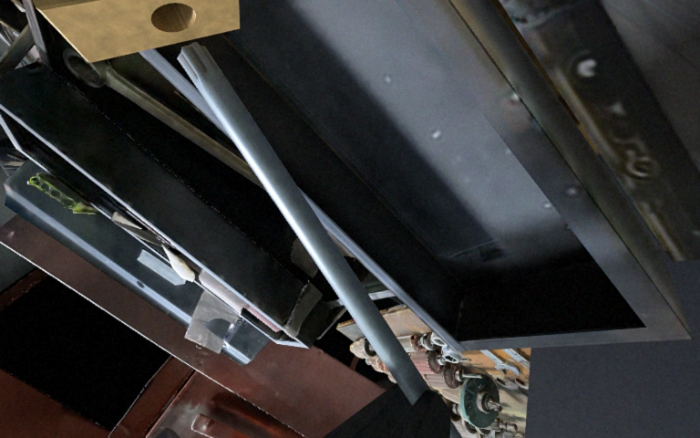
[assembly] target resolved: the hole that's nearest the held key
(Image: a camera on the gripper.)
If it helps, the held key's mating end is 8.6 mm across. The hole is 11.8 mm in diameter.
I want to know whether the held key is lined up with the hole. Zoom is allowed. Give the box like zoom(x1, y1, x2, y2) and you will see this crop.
zoom(120, 0, 280, 160)
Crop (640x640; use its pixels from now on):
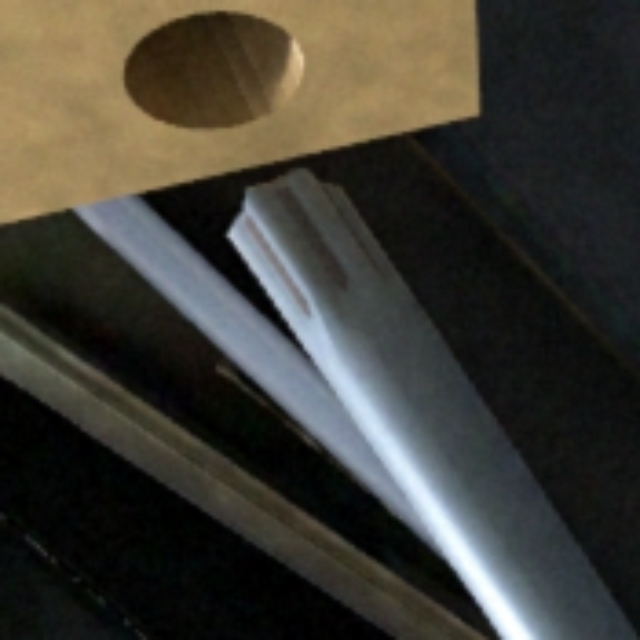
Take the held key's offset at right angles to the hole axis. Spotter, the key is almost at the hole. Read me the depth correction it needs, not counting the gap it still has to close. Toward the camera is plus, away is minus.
+2 mm
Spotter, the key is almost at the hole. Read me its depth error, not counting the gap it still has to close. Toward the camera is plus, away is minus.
-2 mm
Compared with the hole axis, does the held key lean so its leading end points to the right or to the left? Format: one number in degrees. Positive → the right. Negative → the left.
-9
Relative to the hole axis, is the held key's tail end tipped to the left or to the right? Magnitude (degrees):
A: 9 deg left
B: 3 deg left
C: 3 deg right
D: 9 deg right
D
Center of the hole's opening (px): (216, 74)
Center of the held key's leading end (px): (280, 202)
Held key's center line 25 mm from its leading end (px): (485, 510)
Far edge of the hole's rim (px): (241, 125)
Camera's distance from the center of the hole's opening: 11.2 cm
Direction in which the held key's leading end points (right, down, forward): [-0.53, -0.83, -0.16]
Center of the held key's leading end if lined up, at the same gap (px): (270, 188)
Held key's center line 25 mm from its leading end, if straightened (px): (436, 531)
